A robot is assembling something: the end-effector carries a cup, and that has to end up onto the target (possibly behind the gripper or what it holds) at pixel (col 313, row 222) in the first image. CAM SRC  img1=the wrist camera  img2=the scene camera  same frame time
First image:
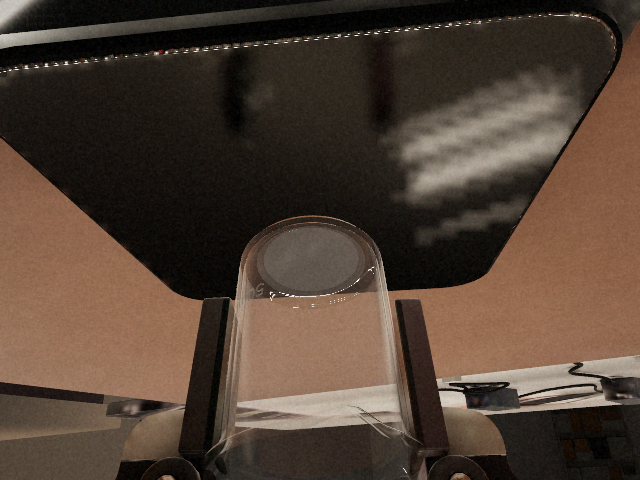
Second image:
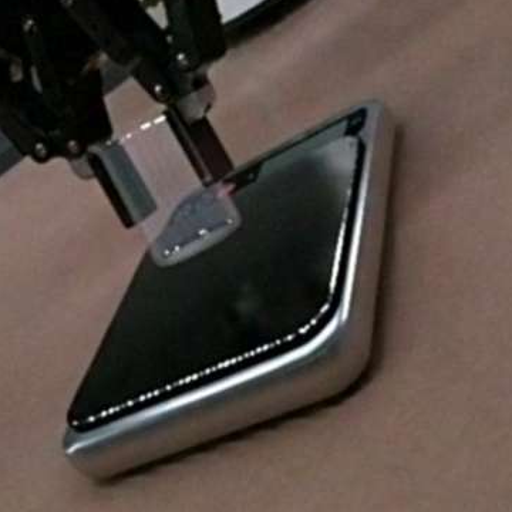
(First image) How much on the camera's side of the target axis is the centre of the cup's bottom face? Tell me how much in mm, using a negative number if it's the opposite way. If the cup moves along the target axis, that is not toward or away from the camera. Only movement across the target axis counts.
0

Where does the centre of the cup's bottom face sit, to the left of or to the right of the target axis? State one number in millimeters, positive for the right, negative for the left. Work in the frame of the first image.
-1

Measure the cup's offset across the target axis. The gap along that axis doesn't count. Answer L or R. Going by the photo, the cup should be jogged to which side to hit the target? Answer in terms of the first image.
R

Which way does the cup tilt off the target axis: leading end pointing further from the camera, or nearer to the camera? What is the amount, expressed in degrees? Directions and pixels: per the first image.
further, 18°
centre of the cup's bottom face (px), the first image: (311, 260)
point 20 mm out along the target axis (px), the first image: (314, 279)
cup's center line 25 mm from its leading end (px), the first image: (313, 328)
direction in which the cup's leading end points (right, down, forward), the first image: [-0.03, -0.71, 0.70]
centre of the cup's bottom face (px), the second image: (200, 245)
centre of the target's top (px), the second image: (220, 268)
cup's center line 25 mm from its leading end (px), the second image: (175, 196)
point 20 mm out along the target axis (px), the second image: (194, 236)
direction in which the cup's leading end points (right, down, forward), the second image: [0.46, 0.89, -0.02]
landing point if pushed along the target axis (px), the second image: (219, 268)
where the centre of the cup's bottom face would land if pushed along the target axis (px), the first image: (310, 221)

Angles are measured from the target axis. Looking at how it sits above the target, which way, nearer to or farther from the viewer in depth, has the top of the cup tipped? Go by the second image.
Away from the viewer

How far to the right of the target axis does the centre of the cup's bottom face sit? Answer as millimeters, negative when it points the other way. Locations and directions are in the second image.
0
